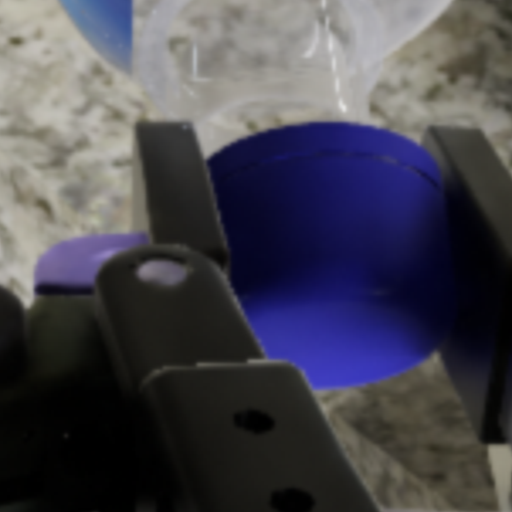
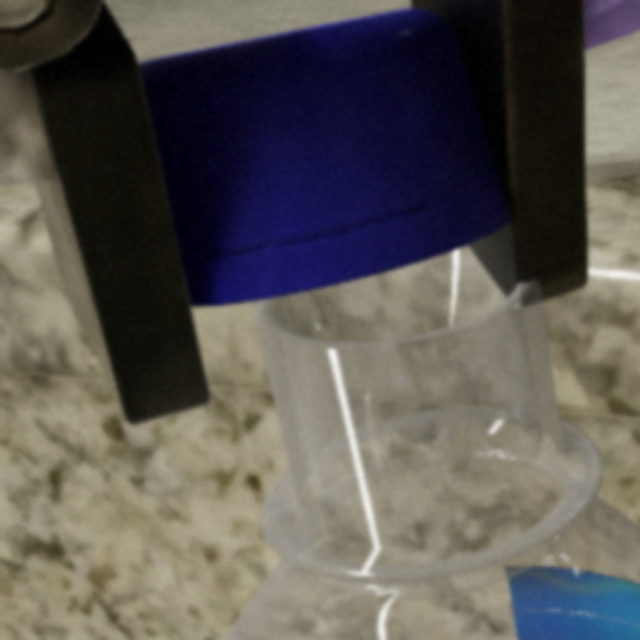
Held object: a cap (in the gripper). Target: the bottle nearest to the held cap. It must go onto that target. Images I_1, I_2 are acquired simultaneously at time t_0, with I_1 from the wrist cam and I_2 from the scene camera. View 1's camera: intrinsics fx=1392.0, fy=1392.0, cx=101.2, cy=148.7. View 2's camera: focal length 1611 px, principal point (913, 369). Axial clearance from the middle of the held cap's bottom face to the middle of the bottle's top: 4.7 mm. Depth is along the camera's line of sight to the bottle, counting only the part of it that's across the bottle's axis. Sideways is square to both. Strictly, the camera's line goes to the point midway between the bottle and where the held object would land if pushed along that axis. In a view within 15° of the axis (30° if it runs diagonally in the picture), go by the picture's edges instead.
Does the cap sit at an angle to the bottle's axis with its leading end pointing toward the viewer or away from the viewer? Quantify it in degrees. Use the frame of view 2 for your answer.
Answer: toward, 13°
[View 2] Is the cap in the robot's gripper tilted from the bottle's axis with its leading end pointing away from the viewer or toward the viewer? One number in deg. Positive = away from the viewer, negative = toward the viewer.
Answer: -13
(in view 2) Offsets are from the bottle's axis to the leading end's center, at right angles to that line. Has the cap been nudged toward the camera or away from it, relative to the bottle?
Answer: Toward it
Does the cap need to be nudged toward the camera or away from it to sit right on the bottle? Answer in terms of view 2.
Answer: Away from it
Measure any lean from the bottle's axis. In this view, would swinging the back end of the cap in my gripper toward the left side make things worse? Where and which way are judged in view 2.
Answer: Yes
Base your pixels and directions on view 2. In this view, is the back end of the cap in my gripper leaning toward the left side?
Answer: Yes
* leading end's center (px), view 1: (311, 191)
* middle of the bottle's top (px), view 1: (271, 166)
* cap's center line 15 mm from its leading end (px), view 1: (322, 306)
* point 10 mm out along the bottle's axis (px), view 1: (277, 227)
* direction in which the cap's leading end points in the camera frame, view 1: [0.00, -0.84, 0.55]
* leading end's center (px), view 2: (345, 257)
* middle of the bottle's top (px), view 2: (399, 290)
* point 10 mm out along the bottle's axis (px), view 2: (379, 188)
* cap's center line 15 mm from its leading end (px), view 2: (295, 91)
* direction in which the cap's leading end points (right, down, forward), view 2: [0.19, 0.94, 0.28]
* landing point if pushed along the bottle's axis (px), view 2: (354, 305)
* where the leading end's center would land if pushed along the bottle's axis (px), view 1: (307, 164)
